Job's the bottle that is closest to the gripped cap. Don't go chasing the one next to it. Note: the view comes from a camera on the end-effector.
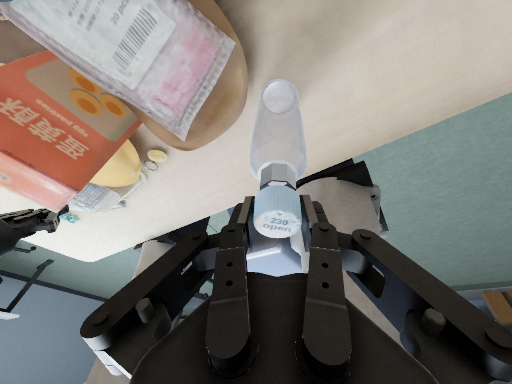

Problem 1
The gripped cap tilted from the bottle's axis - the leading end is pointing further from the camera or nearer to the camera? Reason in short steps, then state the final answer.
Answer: Leading end at (277, 201)
20 mm back along its center line: (277, 222)
If it were straight, that would be at (276, 223)
The difference has a component of 1.0 px nearer to the camera
At about 0.82 px/mm, that's 1.0 / 0.82 = 1.2 mm
Its tail end leans asin(1.2 / 20) = 3° that way, so its leading end points further from the camera
=> further

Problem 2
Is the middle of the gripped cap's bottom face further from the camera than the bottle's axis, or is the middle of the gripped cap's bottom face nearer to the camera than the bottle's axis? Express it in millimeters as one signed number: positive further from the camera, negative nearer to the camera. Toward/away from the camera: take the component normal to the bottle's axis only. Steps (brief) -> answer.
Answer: Leading end at (277, 201), bottle at (277, 193)
Gap along the axis ≈ 3.7 mm
Pushed straight on, it lands at (277, 197)
Its miss has a component of 4.3 px further from the camera
Scale that way ≈ 0.87 px/mm
Offset = 4.3 / 0.87 = 4.9 mm
=> 4.9
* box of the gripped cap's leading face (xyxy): [254, 184, 300, 215]
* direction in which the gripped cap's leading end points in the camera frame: [0.07, -0.70, 0.71]
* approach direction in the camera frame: [0.08, -0.74, 0.67]
